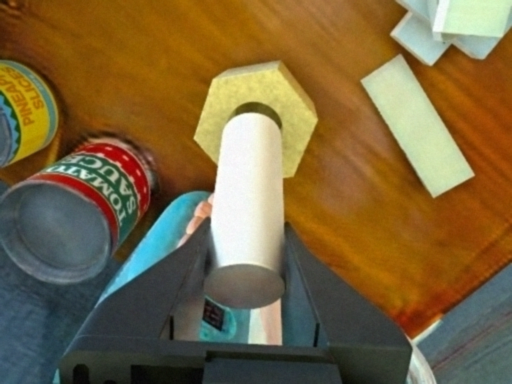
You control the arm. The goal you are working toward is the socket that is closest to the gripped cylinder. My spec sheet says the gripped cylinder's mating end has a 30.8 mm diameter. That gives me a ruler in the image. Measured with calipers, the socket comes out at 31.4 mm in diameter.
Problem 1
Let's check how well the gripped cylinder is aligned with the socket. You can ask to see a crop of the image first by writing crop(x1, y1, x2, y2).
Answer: crop(110, 74, 420, 384)
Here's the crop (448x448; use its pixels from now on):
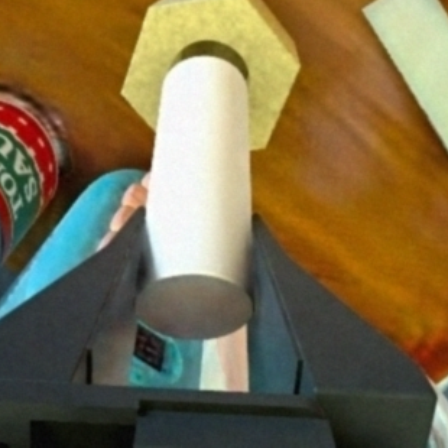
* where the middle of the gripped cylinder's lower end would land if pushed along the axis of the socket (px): [208, 80]
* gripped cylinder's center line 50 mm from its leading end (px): [202, 191]
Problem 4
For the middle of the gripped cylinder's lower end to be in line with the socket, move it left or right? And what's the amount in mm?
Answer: 0.0 mm
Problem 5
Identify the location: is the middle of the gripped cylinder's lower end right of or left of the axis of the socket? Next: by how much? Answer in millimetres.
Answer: 0.0 mm
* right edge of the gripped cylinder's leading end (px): [247, 89]
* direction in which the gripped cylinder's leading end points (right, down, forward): [0.01, -0.69, 0.72]
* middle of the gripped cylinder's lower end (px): [204, 90]
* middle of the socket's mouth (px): [208, 80]
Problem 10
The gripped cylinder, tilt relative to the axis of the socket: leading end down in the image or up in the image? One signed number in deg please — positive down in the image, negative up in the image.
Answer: -22.1
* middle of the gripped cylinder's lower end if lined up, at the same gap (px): [204, 91]
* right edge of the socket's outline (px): [249, 81]
